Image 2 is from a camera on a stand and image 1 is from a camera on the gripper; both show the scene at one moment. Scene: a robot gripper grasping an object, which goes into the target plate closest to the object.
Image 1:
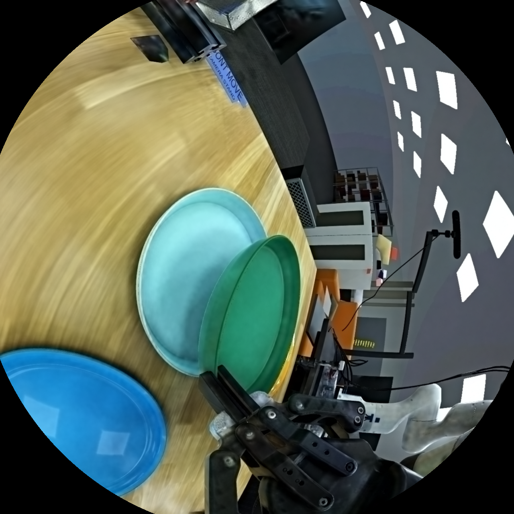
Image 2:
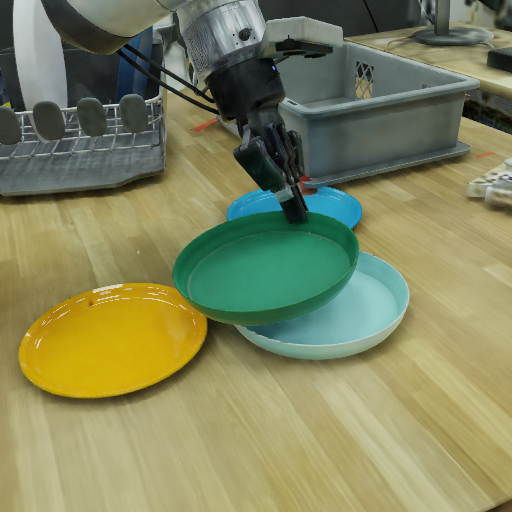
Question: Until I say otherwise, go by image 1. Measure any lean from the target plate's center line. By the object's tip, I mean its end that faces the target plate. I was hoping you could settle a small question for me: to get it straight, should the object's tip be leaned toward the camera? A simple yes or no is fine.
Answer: No
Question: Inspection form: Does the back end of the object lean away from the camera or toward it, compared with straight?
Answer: The back end leans 6° away from the camera.
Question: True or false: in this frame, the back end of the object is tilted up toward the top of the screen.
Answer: False
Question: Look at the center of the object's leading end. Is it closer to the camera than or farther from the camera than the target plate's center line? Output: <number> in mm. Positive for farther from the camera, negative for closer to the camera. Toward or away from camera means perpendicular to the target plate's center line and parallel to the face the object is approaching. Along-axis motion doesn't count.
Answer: 30.1
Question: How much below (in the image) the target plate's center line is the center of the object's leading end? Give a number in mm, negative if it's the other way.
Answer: 35.3
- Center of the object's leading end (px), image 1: (254, 325)
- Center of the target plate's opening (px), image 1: (230, 285)
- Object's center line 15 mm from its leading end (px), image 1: (267, 328)
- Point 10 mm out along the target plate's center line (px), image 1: (238, 286)
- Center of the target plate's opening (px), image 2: (314, 288)
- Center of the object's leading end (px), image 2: (267, 274)
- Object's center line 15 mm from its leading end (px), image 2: (265, 261)
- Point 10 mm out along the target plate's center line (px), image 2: (314, 280)
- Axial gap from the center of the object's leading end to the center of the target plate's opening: 15.9 mm
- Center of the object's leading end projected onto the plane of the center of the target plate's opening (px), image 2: (268, 287)
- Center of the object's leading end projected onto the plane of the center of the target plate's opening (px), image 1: (241, 322)
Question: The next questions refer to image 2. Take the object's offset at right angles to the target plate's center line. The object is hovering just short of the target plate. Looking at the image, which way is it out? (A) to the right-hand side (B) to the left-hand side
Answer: B
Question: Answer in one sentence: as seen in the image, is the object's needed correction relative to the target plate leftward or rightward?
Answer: Its needed correction is rightward.
